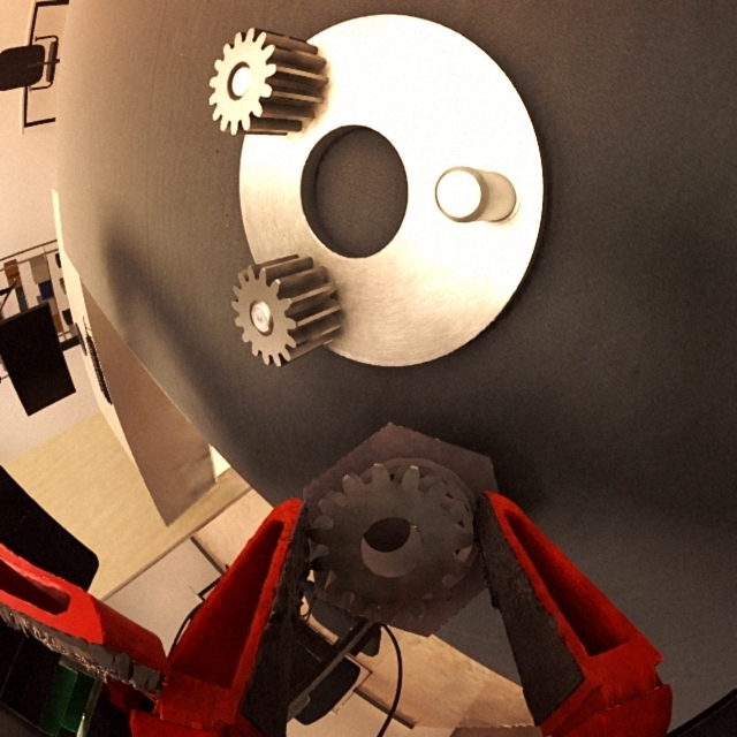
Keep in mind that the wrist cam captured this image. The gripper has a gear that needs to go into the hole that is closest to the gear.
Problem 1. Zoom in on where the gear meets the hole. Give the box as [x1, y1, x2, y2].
[260, 410, 530, 680]
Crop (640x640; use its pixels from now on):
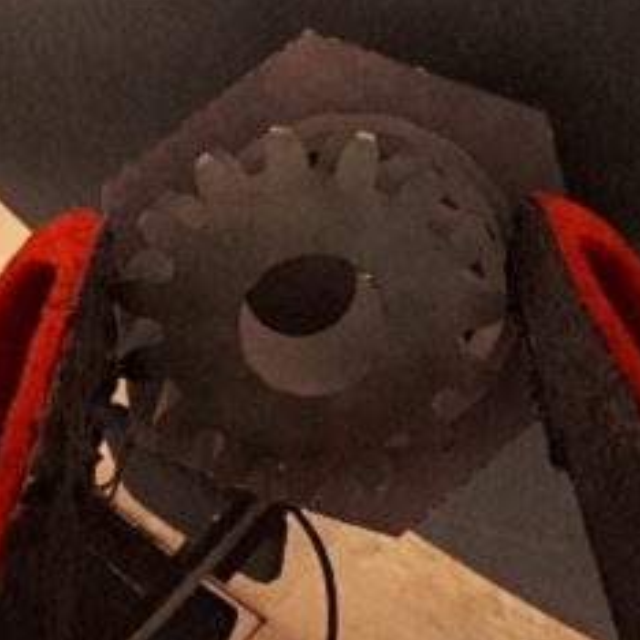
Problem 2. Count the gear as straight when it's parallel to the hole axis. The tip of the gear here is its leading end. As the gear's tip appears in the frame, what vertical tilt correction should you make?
Tip tilted down
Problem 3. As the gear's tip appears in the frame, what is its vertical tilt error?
Tip tilted up
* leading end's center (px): (299,282)
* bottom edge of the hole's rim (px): (355,436)
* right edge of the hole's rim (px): (509,273)
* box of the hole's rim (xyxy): [195, 130, 508, 433]
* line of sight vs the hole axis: 6°
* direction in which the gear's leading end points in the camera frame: [-0.01, 0.25, 0.97]
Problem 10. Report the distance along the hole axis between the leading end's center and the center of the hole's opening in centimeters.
Can't tell exactly from nearly end-on: roughly 0.1 to 1.4 cm. A look from the side would help.
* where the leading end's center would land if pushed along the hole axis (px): (298,283)
